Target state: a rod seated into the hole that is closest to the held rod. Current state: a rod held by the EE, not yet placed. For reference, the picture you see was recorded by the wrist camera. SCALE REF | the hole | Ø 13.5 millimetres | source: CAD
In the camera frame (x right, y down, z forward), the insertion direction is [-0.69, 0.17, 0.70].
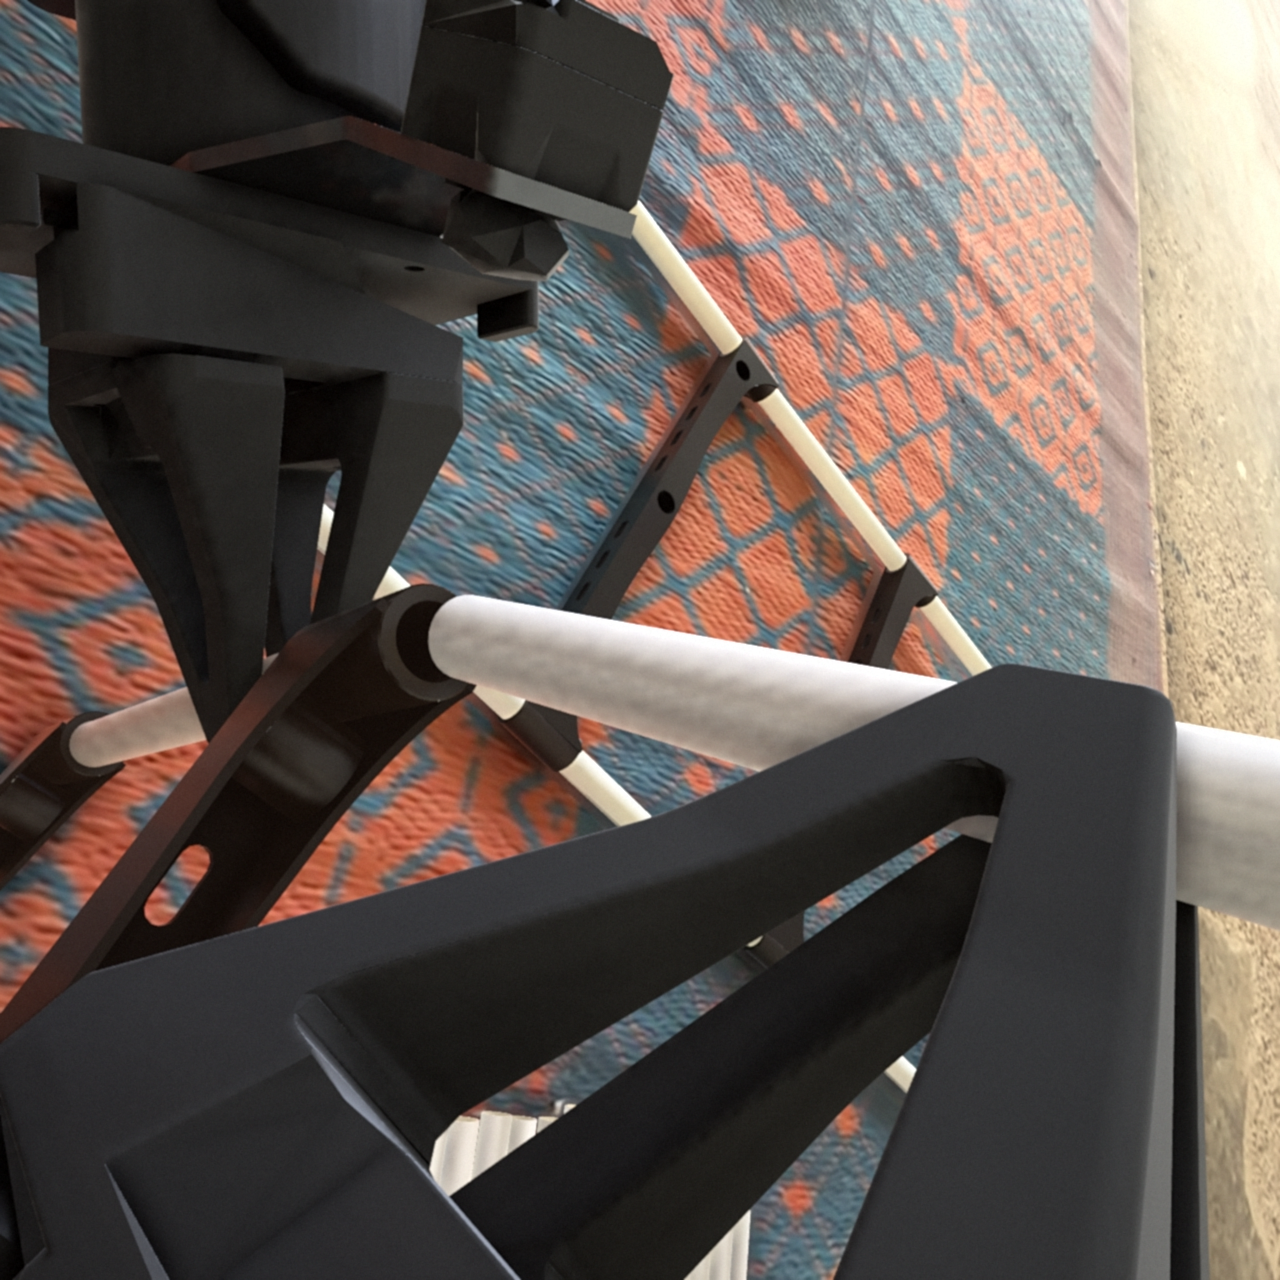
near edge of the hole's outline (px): (397, 652)
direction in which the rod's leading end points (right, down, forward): [-0.66, -0.13, 0.74]
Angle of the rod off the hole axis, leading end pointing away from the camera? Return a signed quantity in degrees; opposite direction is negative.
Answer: 7
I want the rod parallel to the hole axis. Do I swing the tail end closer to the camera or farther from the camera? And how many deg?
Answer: farther, 7 deg
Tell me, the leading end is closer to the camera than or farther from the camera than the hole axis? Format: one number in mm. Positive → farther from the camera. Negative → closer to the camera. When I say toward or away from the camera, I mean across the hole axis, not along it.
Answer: 1
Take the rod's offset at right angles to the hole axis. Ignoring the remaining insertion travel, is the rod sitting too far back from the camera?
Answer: Yes.
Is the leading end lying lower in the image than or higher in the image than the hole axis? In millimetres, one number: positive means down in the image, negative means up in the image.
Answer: 1
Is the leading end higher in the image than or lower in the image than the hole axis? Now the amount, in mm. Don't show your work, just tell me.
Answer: lower, 1 mm
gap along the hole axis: 7 mm
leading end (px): (466, 637)
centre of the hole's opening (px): (432, 641)
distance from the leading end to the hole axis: 2 mm
